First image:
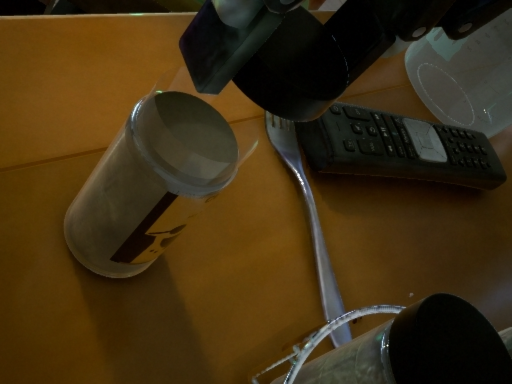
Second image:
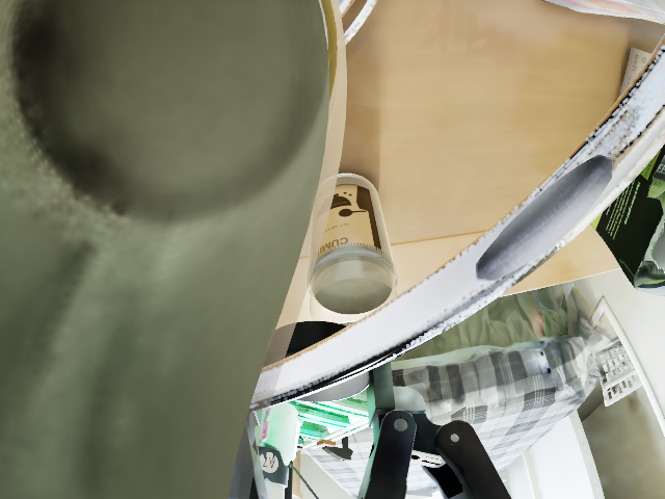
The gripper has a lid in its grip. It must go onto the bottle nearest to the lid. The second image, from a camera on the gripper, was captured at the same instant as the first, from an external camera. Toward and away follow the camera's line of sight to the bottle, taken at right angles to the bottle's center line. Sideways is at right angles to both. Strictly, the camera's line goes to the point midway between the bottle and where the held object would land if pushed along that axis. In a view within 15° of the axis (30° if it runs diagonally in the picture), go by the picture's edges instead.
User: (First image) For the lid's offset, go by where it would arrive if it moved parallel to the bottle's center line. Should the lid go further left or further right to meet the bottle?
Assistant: left
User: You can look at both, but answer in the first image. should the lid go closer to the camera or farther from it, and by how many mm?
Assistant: closer to the camera, 16 mm
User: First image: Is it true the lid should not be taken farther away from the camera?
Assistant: Yes
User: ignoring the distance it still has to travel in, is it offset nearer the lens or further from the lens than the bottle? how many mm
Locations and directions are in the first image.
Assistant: further from the lens, 16 mm
